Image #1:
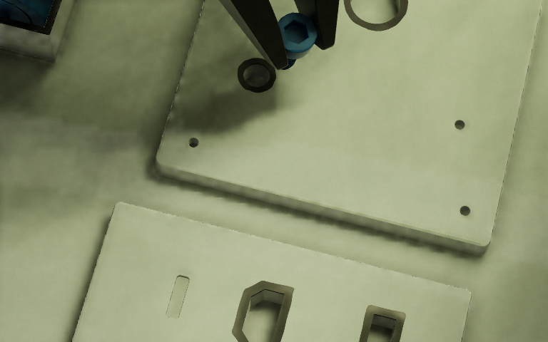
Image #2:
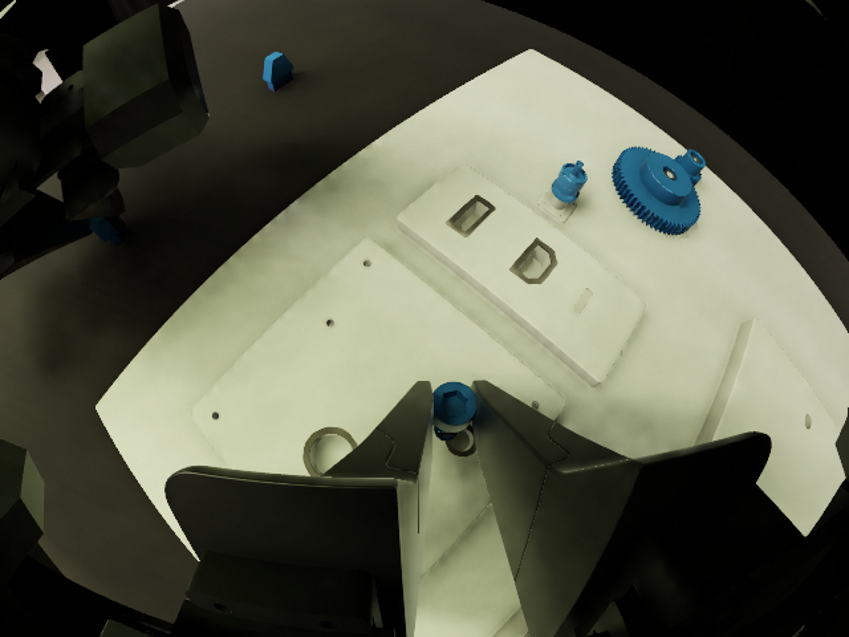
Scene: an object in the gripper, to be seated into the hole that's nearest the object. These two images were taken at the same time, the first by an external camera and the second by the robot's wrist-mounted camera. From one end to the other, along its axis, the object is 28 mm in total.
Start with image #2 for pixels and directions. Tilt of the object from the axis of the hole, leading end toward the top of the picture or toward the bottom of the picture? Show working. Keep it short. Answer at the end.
Leading end at (445, 429)
20 mm back along its center line: (451, 411)
If it were straight, that would be at (453, 425)
The difference has a component of 13.7 px toward the top of the picture
At about 3.4 px/mm, that's 13.7 / 3.4 = 4.0 mm
Its rear end leans asin(4.0 / 20) = 12° that way, so its leading end points toward the bottom of the picture
Final answer: down
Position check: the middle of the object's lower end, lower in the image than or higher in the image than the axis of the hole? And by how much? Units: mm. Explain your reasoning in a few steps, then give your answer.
Leading end at (445, 429), hole at (462, 439)
Gap along the axis ≈ 12.3 mm
Pushed straight in, it lands at (442, 431)
Its miss has a component of 8.7 px toward the top of the picture
Scale that way ≈ 2.65 px/mm
Offset = 8.7 / 2.65 = 3.3 mm
Final answer: 3.3 mm higher
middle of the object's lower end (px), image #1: (282, 57)
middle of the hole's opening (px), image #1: (256, 75)
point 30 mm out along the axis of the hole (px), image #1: (259, 33)
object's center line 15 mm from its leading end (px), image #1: (289, 44)
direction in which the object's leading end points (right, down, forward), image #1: [-0.14, 0.21, 0.97]
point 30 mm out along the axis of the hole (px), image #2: (477, 436)
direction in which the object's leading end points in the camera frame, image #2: [-0.03, 0.53, 0.85]
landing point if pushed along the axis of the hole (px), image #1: (281, 74)
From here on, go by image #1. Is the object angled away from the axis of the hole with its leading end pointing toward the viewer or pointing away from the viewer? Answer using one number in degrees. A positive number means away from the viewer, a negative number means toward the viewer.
9
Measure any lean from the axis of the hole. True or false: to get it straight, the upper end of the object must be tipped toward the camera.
False
